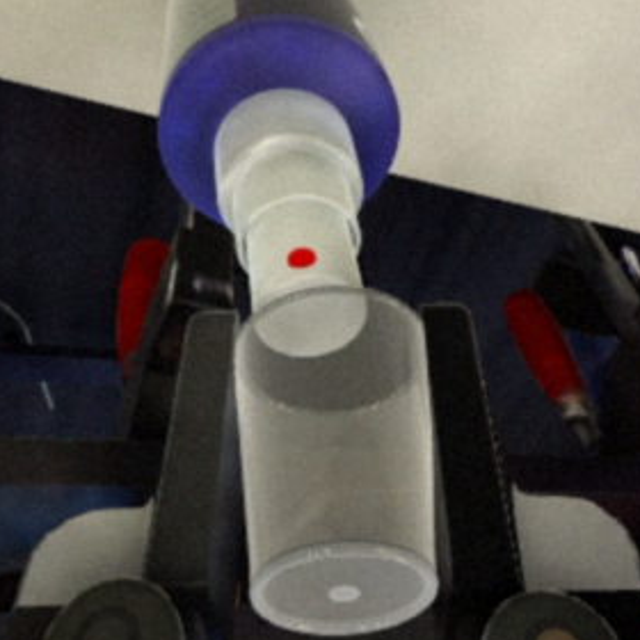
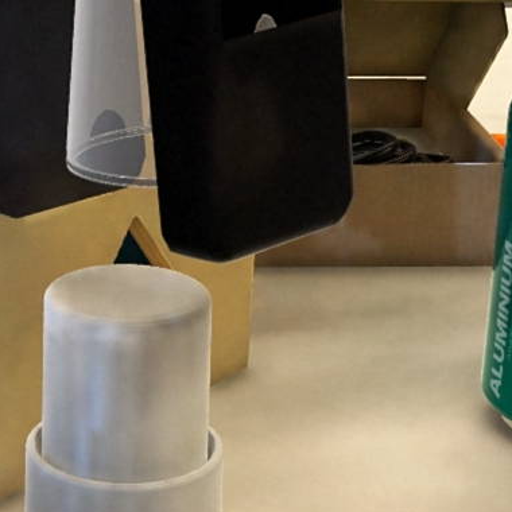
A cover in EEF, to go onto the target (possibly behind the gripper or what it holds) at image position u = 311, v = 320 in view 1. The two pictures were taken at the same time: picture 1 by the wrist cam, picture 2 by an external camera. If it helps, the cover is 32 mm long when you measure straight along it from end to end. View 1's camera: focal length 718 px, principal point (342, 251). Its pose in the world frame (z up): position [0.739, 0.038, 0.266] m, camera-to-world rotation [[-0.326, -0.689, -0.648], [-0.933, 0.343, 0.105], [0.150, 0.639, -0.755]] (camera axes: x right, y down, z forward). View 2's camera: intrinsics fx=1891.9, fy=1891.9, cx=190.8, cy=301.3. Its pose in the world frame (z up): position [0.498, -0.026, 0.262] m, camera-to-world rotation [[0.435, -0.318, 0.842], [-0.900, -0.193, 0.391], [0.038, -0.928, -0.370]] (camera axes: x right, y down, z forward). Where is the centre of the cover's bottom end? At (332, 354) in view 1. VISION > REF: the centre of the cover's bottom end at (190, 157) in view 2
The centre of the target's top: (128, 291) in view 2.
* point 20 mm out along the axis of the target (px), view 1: (329, 428)
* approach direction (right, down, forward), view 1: [-0.15, -0.64, 0.75]
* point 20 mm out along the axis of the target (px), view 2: (133, 106)
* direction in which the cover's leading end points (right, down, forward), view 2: [0.04, 0.95, 0.31]
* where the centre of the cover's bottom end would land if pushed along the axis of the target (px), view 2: (185, 279)
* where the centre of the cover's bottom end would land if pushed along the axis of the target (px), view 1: (319, 285)
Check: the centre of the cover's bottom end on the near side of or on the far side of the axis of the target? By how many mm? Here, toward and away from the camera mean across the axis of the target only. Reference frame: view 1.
7.0 mm to the near side
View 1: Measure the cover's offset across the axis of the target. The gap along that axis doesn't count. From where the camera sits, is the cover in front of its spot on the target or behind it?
in front
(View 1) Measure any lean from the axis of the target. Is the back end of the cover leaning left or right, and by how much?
Left, 6°
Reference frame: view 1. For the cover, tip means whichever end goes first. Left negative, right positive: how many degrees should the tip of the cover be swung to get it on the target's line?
-6°
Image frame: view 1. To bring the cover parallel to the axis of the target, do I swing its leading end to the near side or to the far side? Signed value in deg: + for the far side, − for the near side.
0
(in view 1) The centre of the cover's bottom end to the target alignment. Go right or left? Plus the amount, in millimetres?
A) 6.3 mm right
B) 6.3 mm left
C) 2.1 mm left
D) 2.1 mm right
C
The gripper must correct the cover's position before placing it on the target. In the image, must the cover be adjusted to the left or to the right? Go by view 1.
To the left
